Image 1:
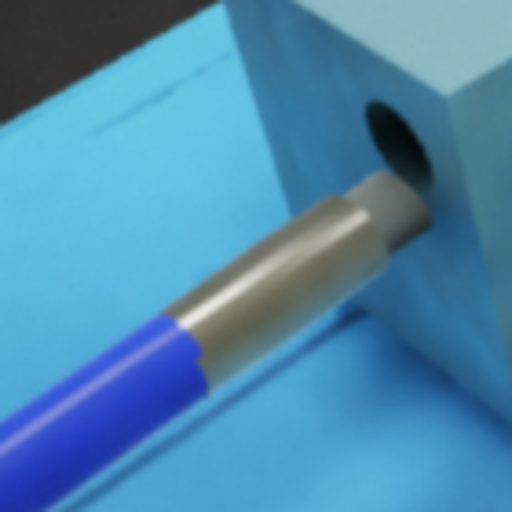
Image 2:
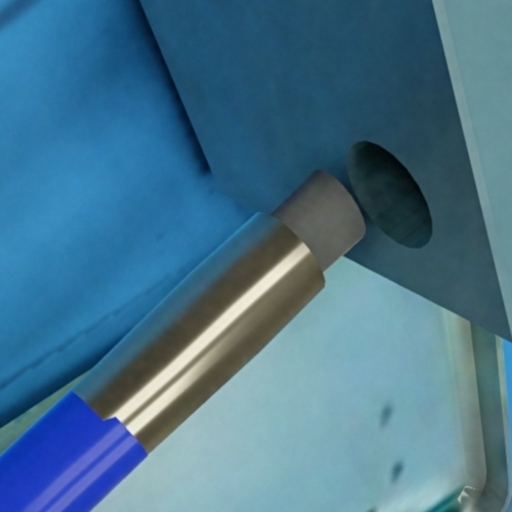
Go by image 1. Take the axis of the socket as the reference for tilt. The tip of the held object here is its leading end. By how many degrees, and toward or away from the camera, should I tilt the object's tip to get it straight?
6 degrees, toward the camera.

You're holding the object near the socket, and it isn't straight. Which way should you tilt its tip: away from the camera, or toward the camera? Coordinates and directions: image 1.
toward

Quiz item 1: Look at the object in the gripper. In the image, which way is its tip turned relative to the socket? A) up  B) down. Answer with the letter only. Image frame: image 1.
A

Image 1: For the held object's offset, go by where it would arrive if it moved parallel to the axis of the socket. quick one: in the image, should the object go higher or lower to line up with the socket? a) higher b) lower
a

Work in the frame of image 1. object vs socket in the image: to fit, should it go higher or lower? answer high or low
high

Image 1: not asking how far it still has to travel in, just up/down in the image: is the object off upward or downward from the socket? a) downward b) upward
a

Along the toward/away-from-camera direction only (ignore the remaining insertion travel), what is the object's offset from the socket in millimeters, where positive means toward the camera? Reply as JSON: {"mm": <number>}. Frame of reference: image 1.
{"mm": -2.0}

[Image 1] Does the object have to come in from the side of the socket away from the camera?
Yes
